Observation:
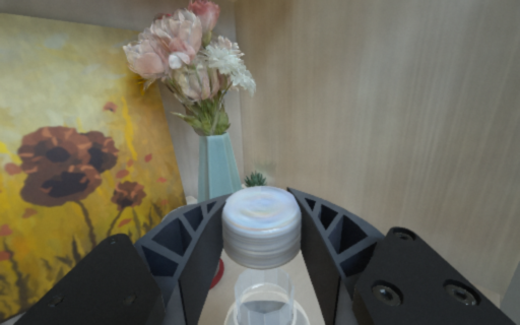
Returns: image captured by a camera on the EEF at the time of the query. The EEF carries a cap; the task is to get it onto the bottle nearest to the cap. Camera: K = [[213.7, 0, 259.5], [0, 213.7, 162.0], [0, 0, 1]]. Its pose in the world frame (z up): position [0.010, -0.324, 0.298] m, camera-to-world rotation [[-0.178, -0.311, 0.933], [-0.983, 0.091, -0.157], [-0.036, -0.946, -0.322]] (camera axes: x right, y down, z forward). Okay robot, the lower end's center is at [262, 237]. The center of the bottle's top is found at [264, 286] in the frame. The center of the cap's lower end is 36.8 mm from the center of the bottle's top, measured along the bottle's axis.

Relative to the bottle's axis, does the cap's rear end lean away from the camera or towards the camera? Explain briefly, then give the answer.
Lower end at [262, 237]
20 mm back along its center line: [261, 205]
If it were straight, that would be at [260, 203]
The difference has a component of 1.4 px towards the camera
At about 1.04 px/mm, that's 1.4 / 1.04 = 1.3 mm
Its rear end leans asin(1.3 / 20) = 4° that way, so its lower end points away from the camera
Answer: towards
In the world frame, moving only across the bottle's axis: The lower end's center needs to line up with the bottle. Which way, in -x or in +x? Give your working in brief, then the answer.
Move right ≈ 0.0 mm, along [-0.16, -0.99, 0.00]
Move away from the camera ≈ 2.7 mm, along [0.99, -0.16, 0.00]
x: 0.0 × -0.16 + 2.7 × 0.99 = 2.7 mm
Answer: +x
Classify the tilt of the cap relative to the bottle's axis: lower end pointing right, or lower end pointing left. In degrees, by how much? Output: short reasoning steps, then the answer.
Lower end at [262, 237]
20 mm back along its center line: [261, 205]
If it were straight, that would be at [260, 203]
The difference has a component of 0.5 px right
At about 2.04 px/mm, that's 0.5 / 2.04 = 0.2 mm
Its rear end leans asin(0.2 / 20) = 1° that way, so its lower end points left
Answer: 1° left
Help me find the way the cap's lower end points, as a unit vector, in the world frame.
[0.07, 0.00, -1.00]
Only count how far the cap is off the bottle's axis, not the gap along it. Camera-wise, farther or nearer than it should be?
Nearer
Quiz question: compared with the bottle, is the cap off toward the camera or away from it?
Toward it
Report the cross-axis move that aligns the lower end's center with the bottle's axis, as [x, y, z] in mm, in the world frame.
[2.6, -0.4, 0.0]
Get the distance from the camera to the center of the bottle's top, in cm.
14.6 cm
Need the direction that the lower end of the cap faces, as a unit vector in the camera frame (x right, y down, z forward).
[0.02, 0.92, 0.39]
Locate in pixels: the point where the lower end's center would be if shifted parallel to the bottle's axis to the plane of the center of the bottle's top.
[264, 290]
